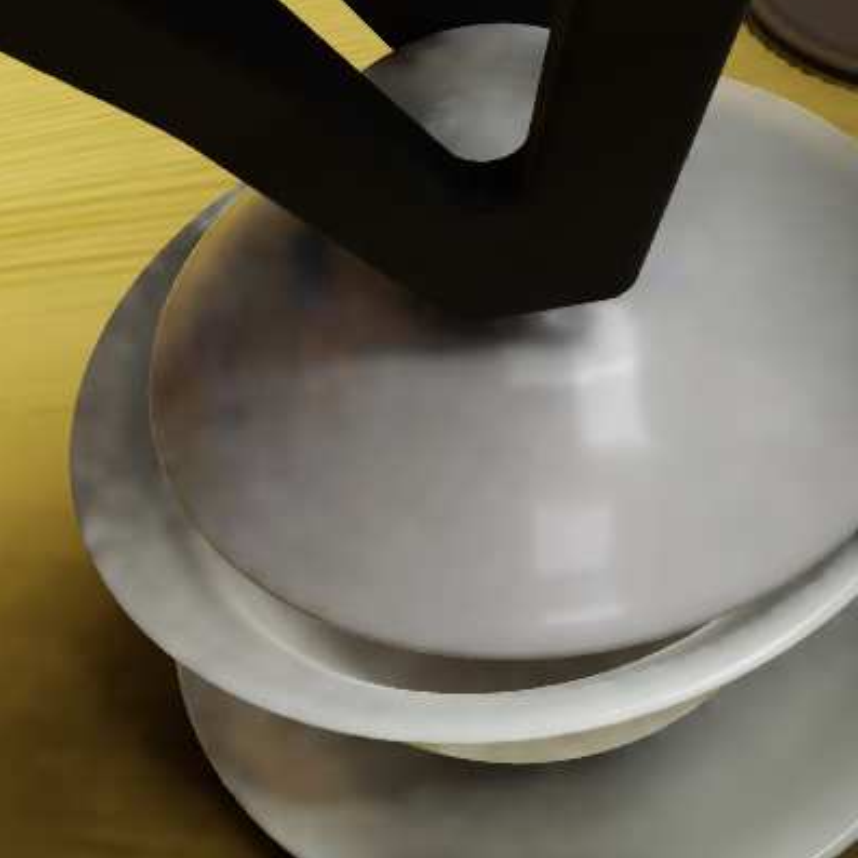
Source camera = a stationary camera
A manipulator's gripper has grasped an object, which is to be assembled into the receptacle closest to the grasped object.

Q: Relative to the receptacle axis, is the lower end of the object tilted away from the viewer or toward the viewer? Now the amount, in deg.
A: away, 3°
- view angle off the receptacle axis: 42°
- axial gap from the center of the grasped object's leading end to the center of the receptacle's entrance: 3.1 mm
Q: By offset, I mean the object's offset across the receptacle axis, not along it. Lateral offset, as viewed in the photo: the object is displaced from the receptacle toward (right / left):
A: Right
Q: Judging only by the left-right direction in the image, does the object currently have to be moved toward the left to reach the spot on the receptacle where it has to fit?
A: Yes
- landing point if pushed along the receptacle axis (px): x=505, y=346
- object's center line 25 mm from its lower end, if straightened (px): x=454, y=141
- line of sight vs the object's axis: 39°
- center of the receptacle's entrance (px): x=451, y=352
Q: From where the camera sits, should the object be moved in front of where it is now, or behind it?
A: behind
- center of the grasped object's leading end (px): x=500, y=326
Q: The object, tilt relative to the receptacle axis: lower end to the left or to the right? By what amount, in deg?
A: left, 1°
